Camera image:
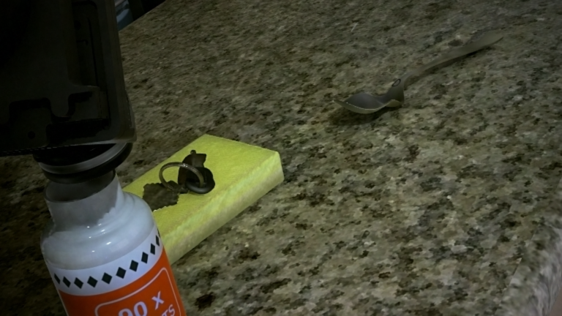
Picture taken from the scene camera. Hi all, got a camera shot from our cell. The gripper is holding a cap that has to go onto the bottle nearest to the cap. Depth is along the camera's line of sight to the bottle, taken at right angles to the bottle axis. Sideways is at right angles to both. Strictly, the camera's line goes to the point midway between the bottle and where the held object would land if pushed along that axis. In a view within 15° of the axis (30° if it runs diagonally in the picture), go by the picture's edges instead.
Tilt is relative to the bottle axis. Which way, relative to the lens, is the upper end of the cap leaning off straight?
Toward the lens
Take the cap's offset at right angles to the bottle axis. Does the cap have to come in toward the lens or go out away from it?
in
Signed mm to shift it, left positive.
7 mm
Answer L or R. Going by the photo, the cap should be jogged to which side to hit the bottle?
L
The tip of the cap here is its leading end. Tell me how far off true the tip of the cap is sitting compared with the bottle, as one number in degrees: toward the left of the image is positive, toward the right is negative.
-2°
